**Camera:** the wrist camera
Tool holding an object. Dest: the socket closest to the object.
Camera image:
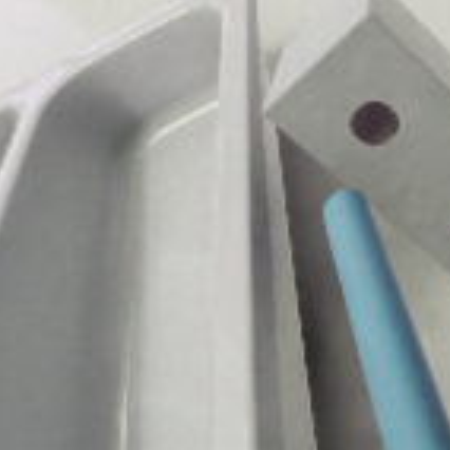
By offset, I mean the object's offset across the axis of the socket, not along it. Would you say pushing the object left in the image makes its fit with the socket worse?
Yes
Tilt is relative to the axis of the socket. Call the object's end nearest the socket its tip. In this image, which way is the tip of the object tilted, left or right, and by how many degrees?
Left, 12 degrees
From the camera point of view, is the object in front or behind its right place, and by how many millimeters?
Behind, 8.2 mm
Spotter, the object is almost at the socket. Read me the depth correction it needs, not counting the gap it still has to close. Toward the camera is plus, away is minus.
+8.2 mm
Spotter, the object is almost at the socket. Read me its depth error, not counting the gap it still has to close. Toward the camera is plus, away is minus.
-8.2 mm
